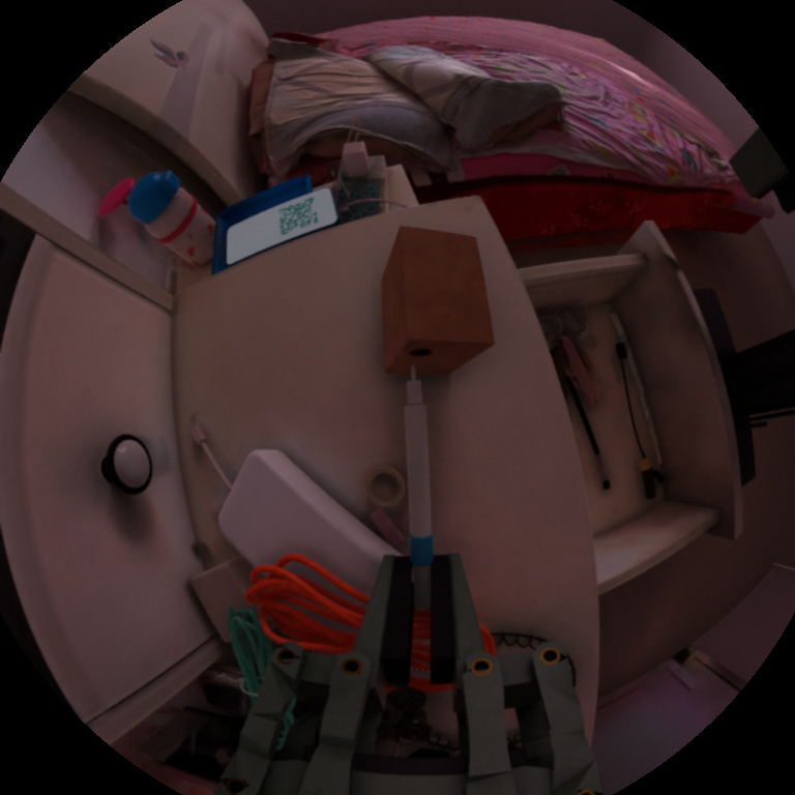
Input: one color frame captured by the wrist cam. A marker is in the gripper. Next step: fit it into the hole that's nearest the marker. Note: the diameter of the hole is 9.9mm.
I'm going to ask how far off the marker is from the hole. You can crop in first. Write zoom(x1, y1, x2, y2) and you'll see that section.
zoom(380, 310, 490, 420)
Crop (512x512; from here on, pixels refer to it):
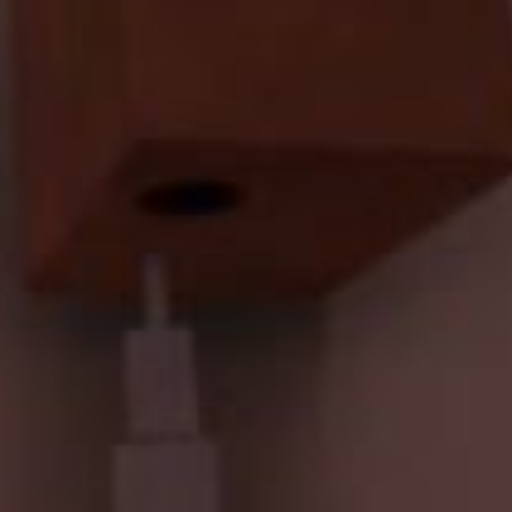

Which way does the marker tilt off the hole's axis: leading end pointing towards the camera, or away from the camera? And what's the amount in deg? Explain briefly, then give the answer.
If it were straight, the marker would be seen about 75° from end-on
It's seen about 79° from end-on
Its rear end leans 79 - 75 = 4° away from the camera, so its leading end points towards the camera
=> 4 degrees towards

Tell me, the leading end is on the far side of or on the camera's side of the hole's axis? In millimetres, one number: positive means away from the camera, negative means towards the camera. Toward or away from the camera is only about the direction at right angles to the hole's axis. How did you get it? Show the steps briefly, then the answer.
Leading end at (154, 256), hole at (191, 199)
Gap along the axis ≈ 6.0 mm
Pushed straight in, it lands at (150, 188)
Its miss has a component of 13.3 px towards the camera
Scale that way ≈ 3.48 px/mm
Offset = 13.3 / 3.48 = 3.8 mm
=> -3.8

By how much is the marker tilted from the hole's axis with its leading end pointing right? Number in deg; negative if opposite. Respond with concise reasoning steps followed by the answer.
Leading end at (154, 256)
20 mm back along its center line: (167, 495)
If it were straight, that would be at (168, 494)
The difference has a component of 1.4 px left
At about 12.29 px/mm, that's 1.4 / 12.29 = 0.1 mm
Its rear end leans asin(0.1 / 20) = 0° that way
=> 0
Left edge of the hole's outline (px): (134, 202)
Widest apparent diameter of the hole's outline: 112 px
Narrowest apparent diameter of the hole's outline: 33 px
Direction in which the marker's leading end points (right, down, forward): [-0.05, -1.00, 0.08]
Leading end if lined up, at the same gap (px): (196, 265)
